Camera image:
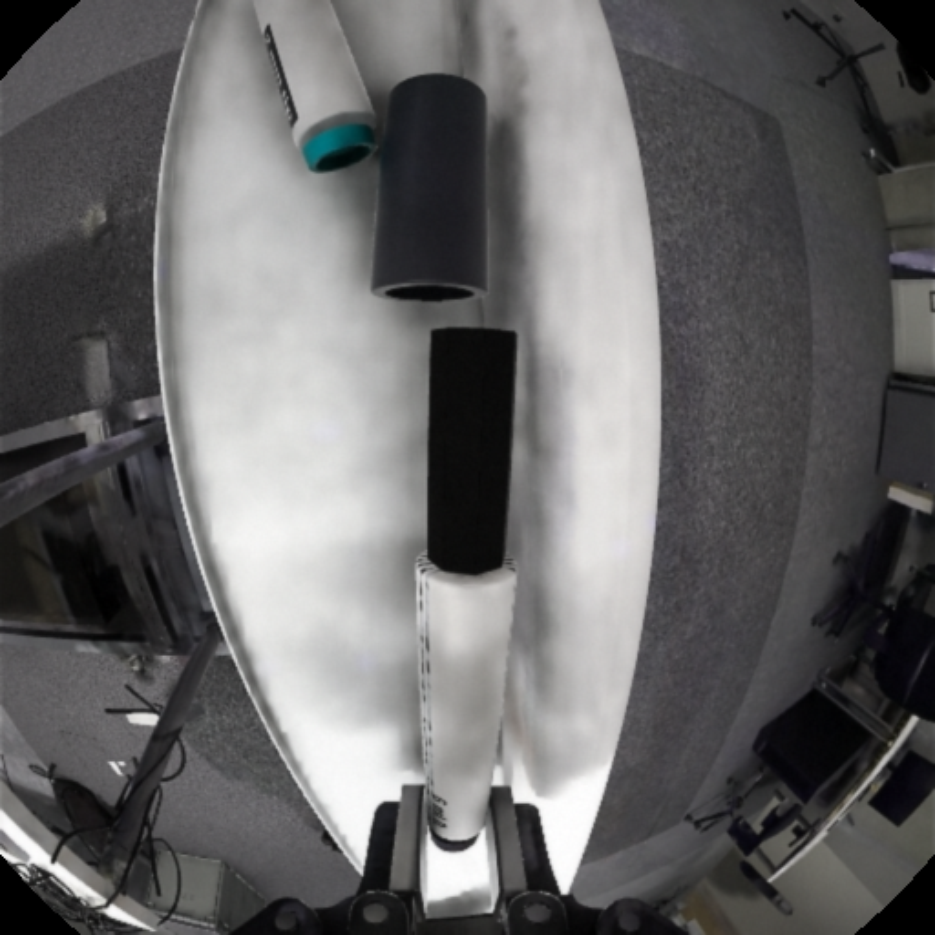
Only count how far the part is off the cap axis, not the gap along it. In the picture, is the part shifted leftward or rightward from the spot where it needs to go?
It's shifted rightward.
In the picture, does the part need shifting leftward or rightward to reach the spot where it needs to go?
It needs shifting leftward.
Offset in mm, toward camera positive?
6 mm
